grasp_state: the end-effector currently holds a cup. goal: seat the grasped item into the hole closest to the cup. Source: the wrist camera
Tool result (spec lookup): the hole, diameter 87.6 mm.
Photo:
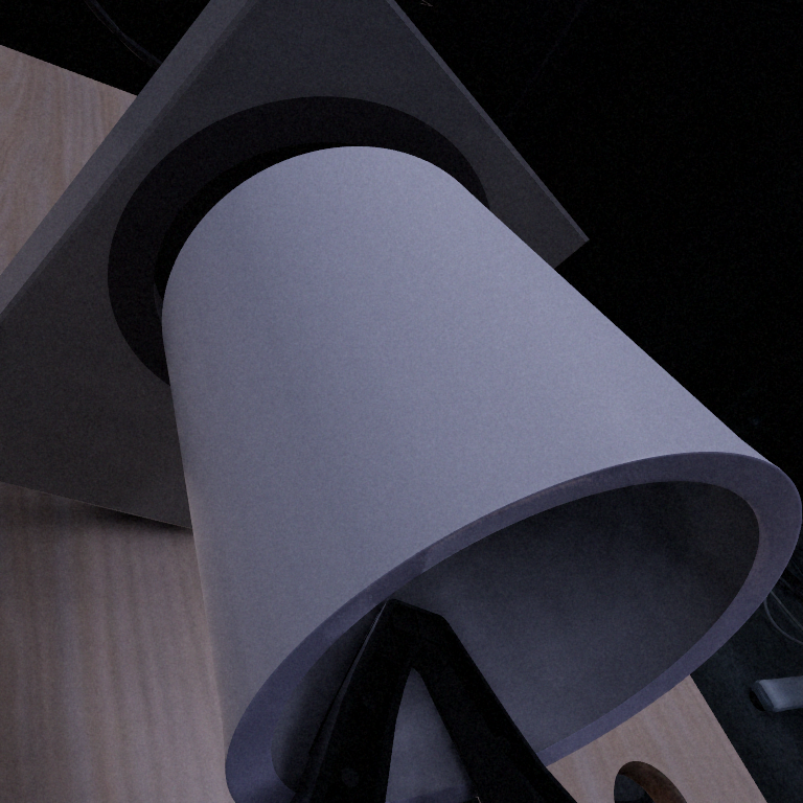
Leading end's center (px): (343, 320)
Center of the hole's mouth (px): (315, 288)
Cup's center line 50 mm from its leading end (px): (419, 461)
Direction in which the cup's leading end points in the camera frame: [-0.35, -0.62, 0.70]
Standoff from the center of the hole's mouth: 3.1 cm
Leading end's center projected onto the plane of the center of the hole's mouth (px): (316, 246)
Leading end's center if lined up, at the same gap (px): (341, 362)

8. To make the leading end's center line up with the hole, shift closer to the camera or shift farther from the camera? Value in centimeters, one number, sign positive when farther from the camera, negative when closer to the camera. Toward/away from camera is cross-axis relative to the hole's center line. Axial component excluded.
+1.4

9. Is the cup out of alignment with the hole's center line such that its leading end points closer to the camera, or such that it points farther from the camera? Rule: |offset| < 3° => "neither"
Farther

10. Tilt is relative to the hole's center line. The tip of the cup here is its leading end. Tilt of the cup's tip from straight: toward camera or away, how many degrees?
Away, 7°

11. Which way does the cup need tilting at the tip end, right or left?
Right

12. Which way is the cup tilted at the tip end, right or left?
Left

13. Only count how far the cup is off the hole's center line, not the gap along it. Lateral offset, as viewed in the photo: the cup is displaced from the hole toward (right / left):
Right
